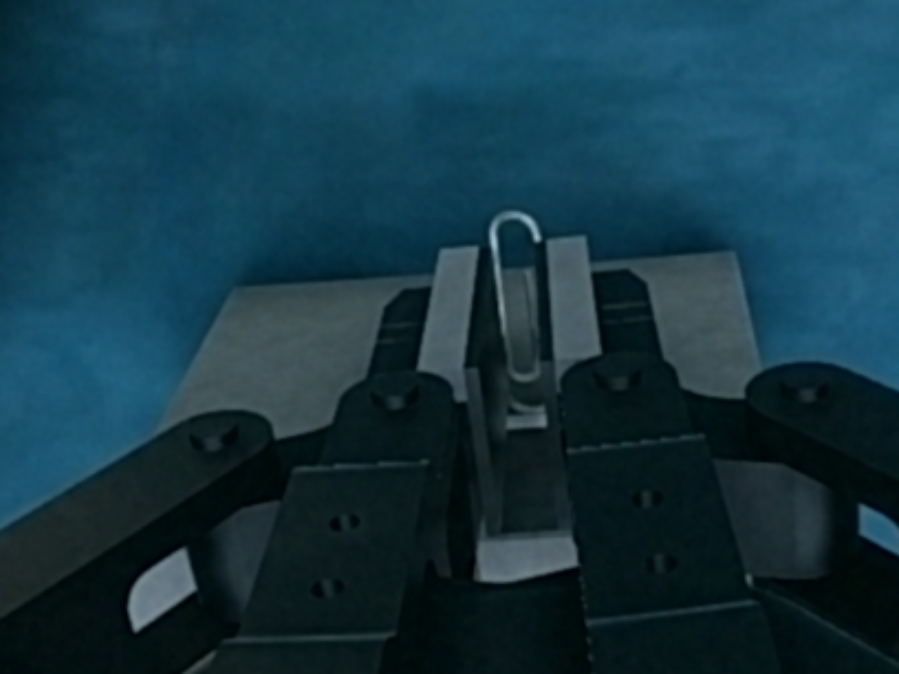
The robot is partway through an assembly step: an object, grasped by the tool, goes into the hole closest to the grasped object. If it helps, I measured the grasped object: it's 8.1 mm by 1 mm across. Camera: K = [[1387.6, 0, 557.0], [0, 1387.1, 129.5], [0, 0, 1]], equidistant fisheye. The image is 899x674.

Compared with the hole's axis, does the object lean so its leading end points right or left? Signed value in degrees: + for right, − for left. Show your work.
Leading end at [530, 413]
30 mm back along its center line: [509, 211]
If it were straight, that would be at [506, 213]
The difference has a component of 2.8 px right
At about 7.72 px/mm, that's 2.8 / 7.72 = 0.4 mm
Its back end leans asin(0.4 / 30) = 1° that way, so its leading end points left
Answer: -1

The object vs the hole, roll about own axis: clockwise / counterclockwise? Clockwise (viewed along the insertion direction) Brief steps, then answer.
Across its leading end, its midline runs from [508, 412] to [553, 414]
Matched to the hole, that would run from [507, 414] to [554, 412]
So it's rolled about 13° clockwise
Answer: clockwise

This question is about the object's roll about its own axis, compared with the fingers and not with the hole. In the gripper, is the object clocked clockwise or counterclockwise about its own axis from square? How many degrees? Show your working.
Across its leading end, its midline runs from [508, 412] to [553, 414]
Square in the fingers, that would run from [507, 415] to [554, 411]
So it's rolled about 16° clockwise
Answer: clockwise, 16°

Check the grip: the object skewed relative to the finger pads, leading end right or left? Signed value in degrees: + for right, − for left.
0

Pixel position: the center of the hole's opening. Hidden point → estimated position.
[520, 421]

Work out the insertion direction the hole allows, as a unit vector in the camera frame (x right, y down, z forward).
[0.10, 0.94, 0.32]

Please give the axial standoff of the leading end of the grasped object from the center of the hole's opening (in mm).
1.1 mm

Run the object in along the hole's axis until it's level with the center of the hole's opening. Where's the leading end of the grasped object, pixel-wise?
[531, 419]
